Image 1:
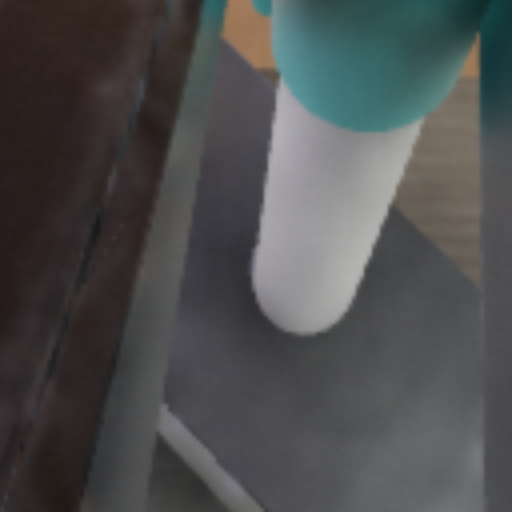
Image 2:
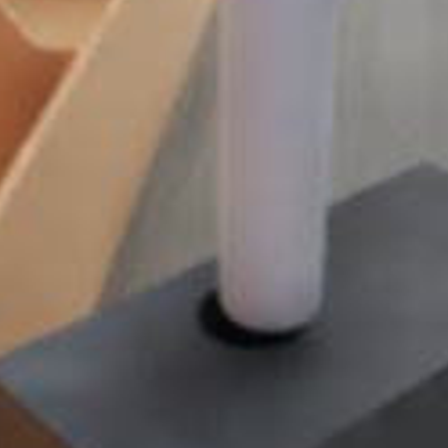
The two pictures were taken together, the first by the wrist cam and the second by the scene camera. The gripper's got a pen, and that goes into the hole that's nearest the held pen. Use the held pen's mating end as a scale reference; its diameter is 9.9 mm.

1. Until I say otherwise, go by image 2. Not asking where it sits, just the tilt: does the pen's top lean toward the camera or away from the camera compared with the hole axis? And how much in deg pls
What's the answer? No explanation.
0°
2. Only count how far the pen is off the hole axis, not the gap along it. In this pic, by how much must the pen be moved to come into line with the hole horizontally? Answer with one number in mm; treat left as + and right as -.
+1.6 mm
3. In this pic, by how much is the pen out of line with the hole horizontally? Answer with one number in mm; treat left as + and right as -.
-1.6 mm
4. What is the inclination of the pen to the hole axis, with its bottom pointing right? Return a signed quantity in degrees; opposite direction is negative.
1
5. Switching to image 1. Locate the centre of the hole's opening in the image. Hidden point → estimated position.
(307, 266)
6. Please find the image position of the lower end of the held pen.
(304, 281)
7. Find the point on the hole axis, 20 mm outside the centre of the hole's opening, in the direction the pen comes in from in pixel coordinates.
(317, 226)
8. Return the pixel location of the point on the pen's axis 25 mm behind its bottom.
(318, 228)
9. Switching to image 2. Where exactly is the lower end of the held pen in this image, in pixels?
(269, 306)
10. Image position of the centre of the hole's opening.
(252, 314)
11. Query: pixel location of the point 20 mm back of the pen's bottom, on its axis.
(275, 124)
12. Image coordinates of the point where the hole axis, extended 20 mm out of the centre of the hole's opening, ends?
(259, 135)
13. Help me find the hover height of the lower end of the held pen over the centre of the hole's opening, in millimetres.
1.3
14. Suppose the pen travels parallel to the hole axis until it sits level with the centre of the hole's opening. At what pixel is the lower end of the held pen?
(269, 317)
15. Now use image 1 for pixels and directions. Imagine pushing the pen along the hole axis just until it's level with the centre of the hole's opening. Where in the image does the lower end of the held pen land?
(303, 283)
